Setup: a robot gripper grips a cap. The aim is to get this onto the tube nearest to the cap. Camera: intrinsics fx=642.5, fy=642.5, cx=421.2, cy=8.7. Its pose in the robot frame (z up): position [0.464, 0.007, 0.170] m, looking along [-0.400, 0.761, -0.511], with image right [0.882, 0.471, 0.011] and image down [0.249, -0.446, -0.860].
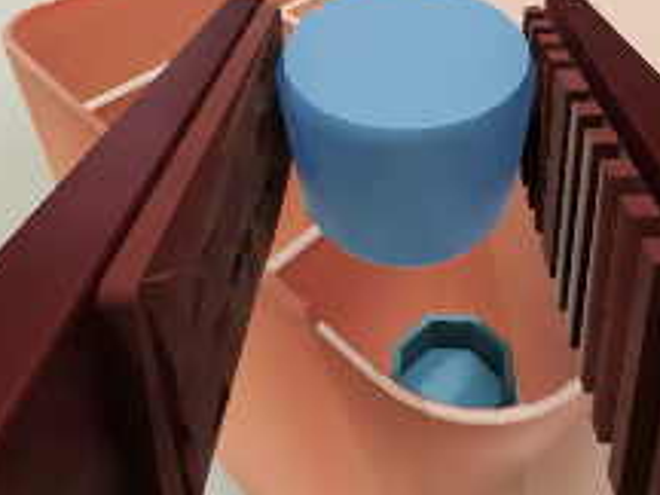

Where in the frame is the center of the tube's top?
(453, 370)

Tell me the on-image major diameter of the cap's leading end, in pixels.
207 px

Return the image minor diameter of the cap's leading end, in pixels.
158 px

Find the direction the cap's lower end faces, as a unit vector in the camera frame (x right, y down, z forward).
[-0.01, 0.85, 0.53]

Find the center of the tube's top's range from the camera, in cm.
11.6 cm

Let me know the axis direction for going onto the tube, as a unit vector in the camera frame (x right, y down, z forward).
[-0.01, 0.86, 0.51]

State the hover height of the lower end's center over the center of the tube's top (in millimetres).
41.0 mm

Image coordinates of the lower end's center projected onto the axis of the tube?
(464, 181)

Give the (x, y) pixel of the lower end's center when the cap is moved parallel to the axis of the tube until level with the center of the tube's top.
(407, 372)

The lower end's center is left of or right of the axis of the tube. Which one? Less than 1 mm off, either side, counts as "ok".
Left

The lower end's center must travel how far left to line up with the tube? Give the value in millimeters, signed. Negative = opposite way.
-7.1

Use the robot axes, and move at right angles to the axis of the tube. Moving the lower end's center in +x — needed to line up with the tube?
Yes

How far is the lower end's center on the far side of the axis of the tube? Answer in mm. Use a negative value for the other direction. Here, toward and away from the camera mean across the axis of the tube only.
-0.7

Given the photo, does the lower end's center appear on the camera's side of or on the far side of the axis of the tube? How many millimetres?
Camera's side, 0.7 mm

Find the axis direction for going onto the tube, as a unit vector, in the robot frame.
[0.00, 0.00, -1.00]

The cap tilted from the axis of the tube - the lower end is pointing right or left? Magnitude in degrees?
0°

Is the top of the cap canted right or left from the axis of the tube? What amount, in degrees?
0°

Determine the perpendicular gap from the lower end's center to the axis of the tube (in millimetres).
7.1 mm
